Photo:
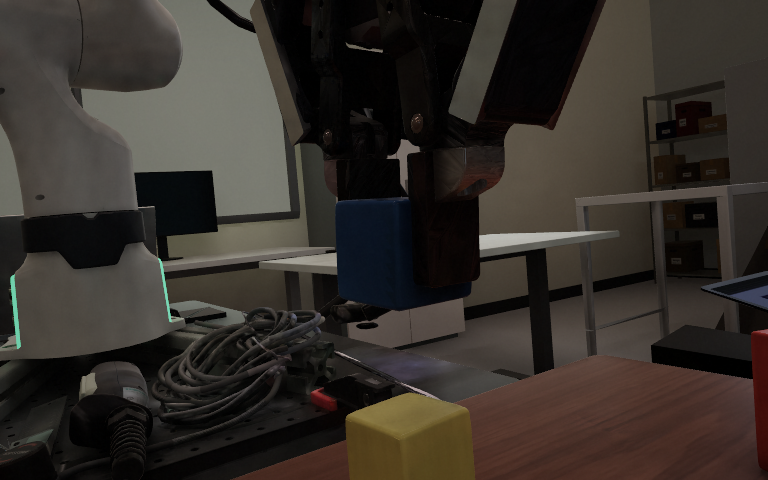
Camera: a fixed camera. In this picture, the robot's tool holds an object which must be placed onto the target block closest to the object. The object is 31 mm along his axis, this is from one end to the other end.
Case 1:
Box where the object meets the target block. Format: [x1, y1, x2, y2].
[130, 110, 500, 480]
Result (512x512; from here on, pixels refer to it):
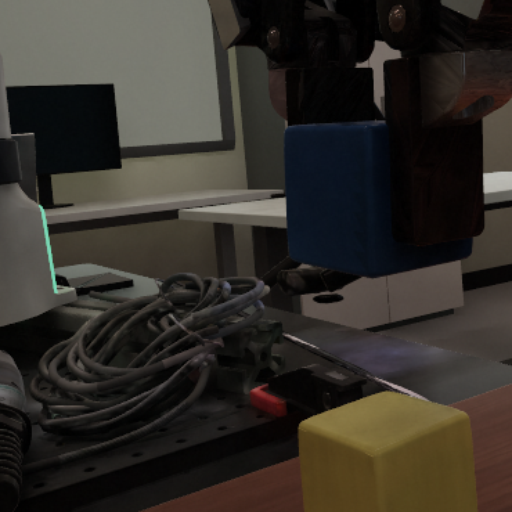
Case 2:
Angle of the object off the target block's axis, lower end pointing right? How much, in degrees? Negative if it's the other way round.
-3
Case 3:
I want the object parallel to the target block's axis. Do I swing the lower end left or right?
right
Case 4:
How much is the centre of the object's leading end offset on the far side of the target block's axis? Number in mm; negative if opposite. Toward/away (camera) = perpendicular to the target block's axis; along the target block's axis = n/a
-1.8
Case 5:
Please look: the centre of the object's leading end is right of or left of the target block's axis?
right
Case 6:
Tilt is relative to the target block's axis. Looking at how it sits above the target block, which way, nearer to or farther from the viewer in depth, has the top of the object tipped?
Toward the viewer
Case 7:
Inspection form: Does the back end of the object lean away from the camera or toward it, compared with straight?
The back end leans 3° toward the camera.
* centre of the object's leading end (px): [380, 260]
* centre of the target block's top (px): [382, 415]
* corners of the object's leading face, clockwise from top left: [286, 261], [386, 243], [476, 258], [371, 280]
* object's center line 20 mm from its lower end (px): [376, 171]
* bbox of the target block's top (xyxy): [293, 387, 473, 450]
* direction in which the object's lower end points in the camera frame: [0.04, 1.00, 0.09]
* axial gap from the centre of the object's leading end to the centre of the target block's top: 35.8 mm
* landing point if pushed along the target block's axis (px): [392, 417]
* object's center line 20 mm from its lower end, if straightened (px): [372, 171]
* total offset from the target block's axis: 3.0 mm
